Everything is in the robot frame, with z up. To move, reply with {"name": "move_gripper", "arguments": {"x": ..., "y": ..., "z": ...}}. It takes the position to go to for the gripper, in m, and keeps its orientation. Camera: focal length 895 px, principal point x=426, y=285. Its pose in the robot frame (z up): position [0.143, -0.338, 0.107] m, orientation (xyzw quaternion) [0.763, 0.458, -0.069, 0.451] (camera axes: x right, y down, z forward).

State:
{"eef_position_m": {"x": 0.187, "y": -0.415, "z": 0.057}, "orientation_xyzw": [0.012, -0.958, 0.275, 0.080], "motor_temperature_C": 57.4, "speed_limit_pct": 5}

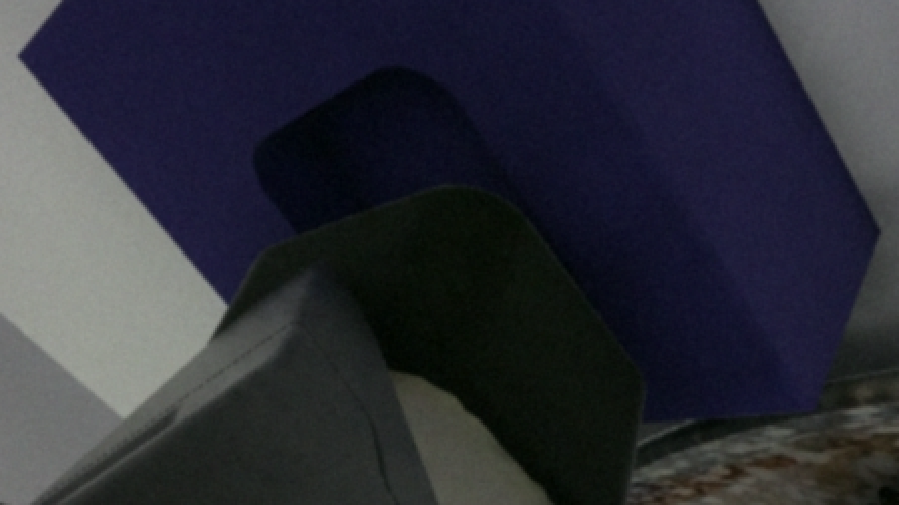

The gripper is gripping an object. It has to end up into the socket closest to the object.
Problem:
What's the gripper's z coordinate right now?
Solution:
0.057
